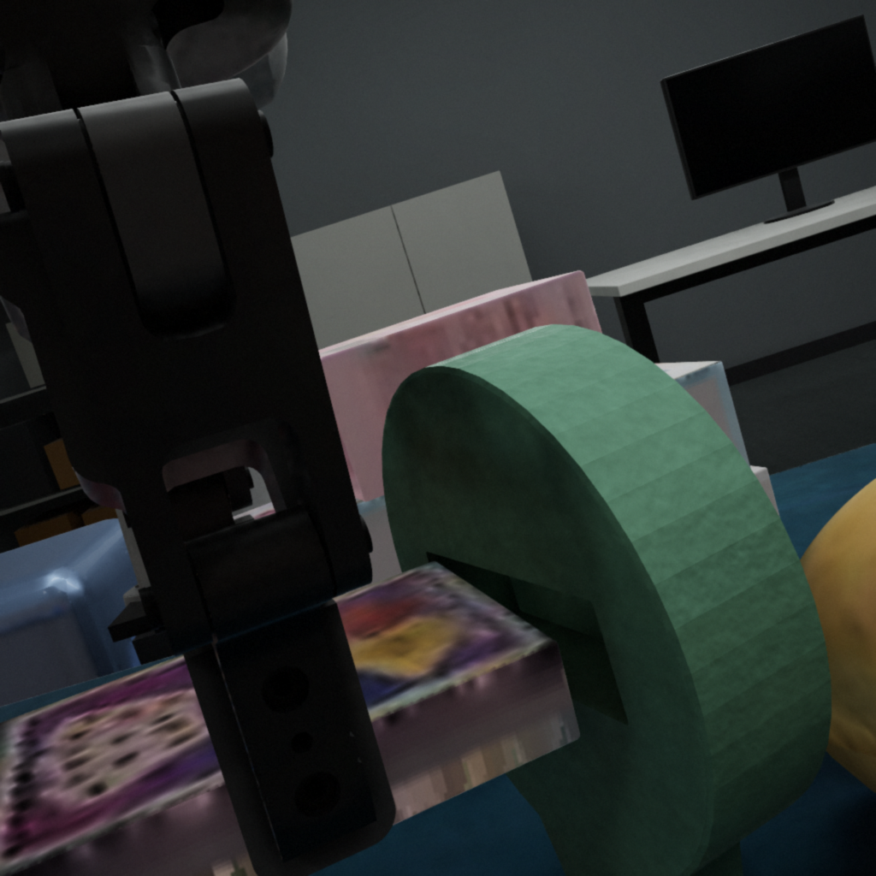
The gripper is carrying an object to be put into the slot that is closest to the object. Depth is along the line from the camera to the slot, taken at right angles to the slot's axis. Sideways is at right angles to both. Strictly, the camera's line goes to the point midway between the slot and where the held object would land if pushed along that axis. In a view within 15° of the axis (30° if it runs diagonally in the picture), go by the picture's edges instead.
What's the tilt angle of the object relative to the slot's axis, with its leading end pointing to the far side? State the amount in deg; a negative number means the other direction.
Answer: -4

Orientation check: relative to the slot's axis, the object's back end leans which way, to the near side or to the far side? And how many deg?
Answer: Far side, 4 deg

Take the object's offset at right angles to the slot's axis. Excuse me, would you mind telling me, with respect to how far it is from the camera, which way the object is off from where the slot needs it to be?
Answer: Too near the camera

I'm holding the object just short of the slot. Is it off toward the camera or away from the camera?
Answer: It's off toward the camera.

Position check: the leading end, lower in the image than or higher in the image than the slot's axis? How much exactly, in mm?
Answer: Lower, 1 mm

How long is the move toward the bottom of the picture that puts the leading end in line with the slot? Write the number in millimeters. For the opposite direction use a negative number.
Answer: -1

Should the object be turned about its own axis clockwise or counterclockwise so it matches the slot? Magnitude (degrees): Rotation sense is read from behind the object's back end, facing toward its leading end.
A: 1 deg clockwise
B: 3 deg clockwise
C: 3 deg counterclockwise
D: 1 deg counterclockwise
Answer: C

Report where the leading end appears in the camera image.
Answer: [501, 634]

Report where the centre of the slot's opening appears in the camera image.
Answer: [512, 625]

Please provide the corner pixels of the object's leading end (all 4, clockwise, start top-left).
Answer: [435, 558], [564, 637], [588, 734], [455, 632]

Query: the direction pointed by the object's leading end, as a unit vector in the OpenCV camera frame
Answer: [0.90, -0.30, 0.31]

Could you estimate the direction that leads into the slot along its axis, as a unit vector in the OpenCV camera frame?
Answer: [0.85, -0.34, 0.40]

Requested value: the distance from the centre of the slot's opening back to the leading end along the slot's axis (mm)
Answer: 4 mm

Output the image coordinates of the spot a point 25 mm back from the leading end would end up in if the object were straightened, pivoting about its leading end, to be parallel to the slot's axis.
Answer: [390, 691]

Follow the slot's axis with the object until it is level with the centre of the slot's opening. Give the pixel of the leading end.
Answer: [517, 625]

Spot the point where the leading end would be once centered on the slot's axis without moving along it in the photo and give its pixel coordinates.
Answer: [495, 634]
